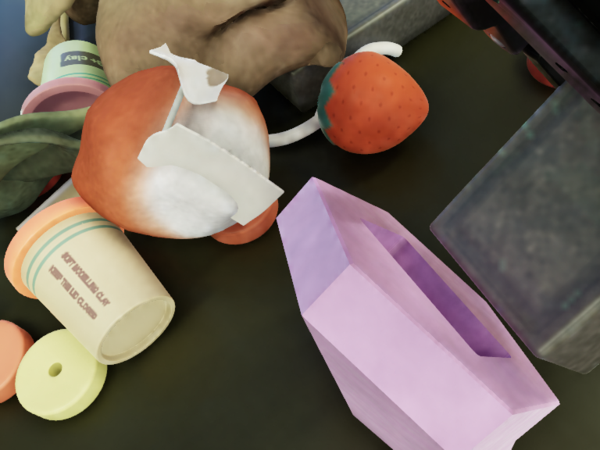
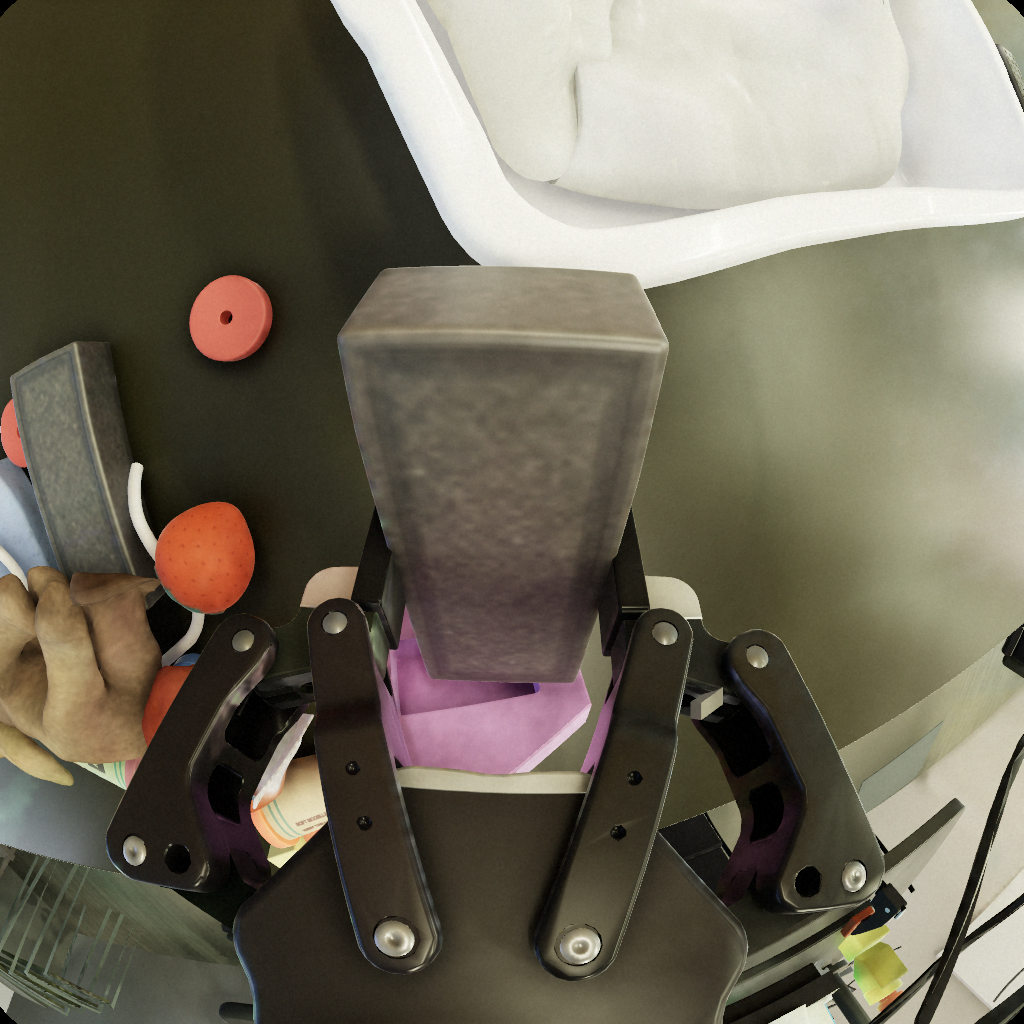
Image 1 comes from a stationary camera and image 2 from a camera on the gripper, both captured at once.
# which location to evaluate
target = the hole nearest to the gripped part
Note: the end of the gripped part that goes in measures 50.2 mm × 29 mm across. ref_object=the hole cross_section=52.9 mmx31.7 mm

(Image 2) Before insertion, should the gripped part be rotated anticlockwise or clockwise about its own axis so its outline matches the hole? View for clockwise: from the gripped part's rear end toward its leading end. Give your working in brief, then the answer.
Across its leading end, its midline runs from [433, 643] to [574, 647]
Matched to the hole, that would run from [433, 657] to [571, 633]
So it's rolled about 13° clockwise
Final answer: Anticlockwise
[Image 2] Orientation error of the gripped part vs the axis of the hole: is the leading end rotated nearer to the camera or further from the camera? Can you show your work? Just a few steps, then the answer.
Leading end at [503, 646]
50 mm back along its center line: [503, 563]
If it were straight, that would be at [501, 554]
The difference has a component of 8.7 px nearer to the camera
At about 2.87 px/mm, that's 8.7 / 2.87 = 3.0 mm
Its rear end leans asin(3.0 / 50) = 3° that way, so its leading end points further from the camera
Final answer: Further
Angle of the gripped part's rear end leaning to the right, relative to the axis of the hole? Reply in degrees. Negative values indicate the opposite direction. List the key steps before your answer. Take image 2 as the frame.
Leading end at [503, 646]
50 mm back along its center line: [503, 563]
If it were straight, that would be at [501, 554]
The difference has a component of 1.4 px to the right
At about 3.72 px/mm, that's 1.4 / 3.72 = 0.4 mm
Its rear end leans asin(0.4 / 50) = 0° that way
Final answer: 0
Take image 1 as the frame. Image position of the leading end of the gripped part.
[500, 298]
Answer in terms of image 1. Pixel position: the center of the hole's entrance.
[434, 286]
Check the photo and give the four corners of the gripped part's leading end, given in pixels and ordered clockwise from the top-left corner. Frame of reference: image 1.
[424, 227], [475, 254], [584, 378], [535, 361]
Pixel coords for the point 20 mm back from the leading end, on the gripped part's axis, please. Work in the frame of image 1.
[554, 247]
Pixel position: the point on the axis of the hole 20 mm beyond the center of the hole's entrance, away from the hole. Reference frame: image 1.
[483, 239]
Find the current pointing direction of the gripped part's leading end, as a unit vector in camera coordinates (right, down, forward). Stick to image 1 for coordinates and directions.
[-0.60, 0.73, 0.33]
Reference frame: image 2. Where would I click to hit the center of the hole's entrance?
[461, 667]
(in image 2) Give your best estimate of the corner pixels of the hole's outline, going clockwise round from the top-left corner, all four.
[388, 641], [522, 620], [541, 692], [394, 716]
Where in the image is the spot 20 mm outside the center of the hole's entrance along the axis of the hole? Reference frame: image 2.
[456, 640]
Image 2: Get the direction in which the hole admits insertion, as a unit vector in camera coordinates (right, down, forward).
[0.00, 0.71, 0.70]
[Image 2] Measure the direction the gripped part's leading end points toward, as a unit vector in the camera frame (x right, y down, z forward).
[-0.02, 0.67, 0.74]
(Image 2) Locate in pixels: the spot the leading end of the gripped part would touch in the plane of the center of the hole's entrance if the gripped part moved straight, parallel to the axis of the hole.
[503, 661]
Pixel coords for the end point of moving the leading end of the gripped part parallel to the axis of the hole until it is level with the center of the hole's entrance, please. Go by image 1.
[469, 327]
